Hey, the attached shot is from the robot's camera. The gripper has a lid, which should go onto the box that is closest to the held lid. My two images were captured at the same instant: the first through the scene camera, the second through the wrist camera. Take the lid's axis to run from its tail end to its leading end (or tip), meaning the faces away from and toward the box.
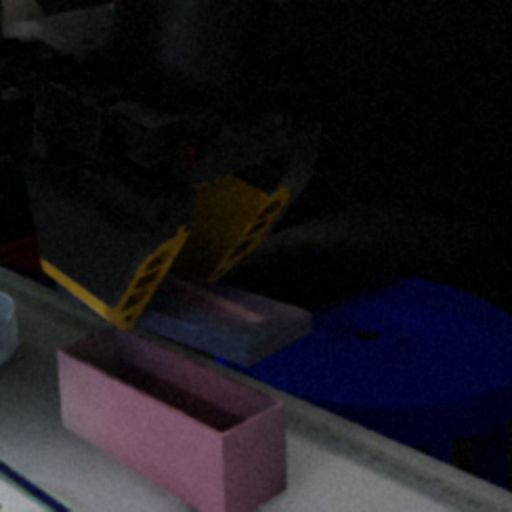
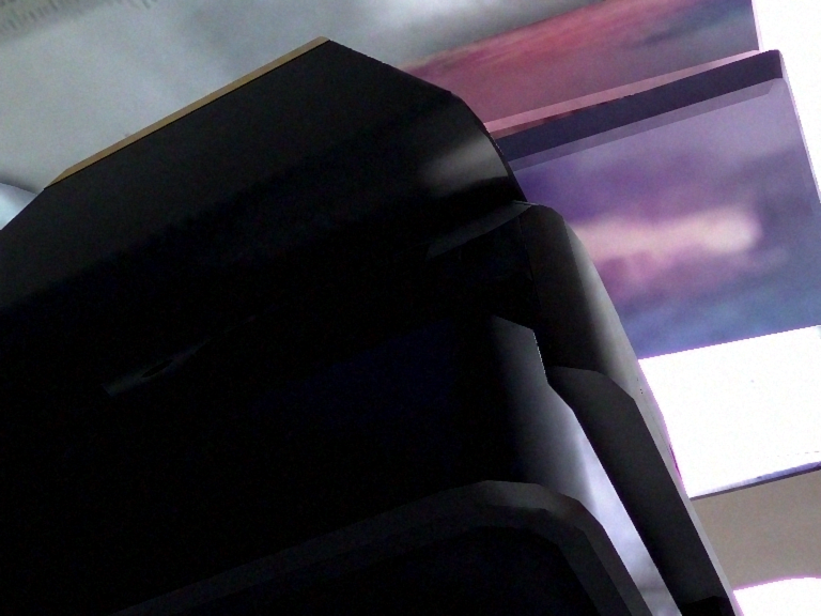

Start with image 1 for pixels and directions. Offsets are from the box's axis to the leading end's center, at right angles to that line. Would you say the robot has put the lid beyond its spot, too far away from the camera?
Yes
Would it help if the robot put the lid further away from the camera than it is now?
No
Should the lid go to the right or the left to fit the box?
It should go to the left.
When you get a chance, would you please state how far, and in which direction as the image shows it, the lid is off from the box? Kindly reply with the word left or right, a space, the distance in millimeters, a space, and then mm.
right 6 mm
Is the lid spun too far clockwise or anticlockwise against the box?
anticlockwise
